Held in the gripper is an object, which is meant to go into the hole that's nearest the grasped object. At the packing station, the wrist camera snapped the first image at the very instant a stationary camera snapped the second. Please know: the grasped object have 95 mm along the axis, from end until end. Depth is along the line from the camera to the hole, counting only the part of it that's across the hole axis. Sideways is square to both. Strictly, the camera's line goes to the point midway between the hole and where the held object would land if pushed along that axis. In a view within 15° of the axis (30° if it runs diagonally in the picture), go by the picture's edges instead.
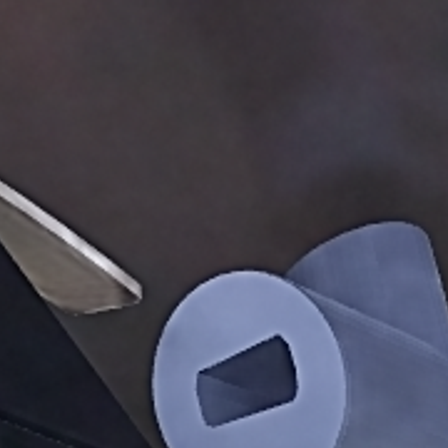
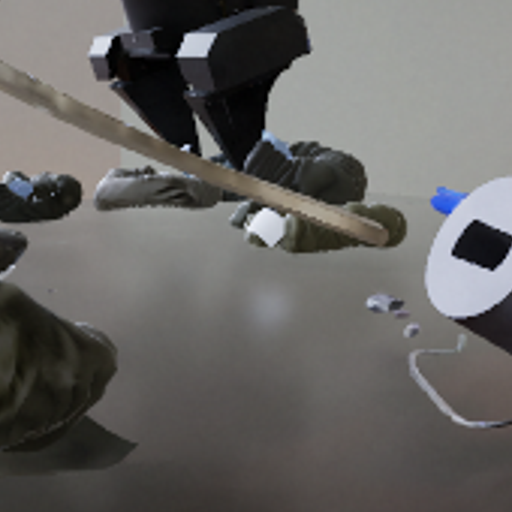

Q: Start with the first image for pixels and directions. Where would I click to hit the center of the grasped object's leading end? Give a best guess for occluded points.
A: (116, 303)
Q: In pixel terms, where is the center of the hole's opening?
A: (246, 384)
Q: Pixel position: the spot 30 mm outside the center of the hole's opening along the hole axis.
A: (46, 312)
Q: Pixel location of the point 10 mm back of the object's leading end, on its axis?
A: (44, 258)
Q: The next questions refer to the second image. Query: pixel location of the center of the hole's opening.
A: (482, 244)
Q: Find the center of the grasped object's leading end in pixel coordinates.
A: (387, 237)
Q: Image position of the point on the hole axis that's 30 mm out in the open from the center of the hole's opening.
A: (254, 87)
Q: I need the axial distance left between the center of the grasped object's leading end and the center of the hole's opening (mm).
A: 13
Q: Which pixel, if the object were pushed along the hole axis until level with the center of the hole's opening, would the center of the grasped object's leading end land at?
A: (475, 293)
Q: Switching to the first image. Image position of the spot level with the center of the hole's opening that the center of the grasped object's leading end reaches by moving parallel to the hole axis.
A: (194, 333)
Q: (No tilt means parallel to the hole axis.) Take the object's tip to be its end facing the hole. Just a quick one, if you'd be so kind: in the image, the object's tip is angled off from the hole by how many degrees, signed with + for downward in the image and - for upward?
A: +6.8°
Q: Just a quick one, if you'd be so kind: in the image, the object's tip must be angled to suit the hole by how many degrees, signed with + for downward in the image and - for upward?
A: -6.8°
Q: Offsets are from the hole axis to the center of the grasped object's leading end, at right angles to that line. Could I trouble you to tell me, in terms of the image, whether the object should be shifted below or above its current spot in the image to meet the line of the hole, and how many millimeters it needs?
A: Below, 2 mm
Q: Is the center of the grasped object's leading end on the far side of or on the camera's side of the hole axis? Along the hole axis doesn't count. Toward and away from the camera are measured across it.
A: far side
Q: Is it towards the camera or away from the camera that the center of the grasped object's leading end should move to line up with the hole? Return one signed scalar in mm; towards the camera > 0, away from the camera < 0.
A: 5
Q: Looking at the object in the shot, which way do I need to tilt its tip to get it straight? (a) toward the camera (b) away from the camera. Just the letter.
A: b
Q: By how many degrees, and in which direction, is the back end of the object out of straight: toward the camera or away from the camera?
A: 4.9°, away from the camera
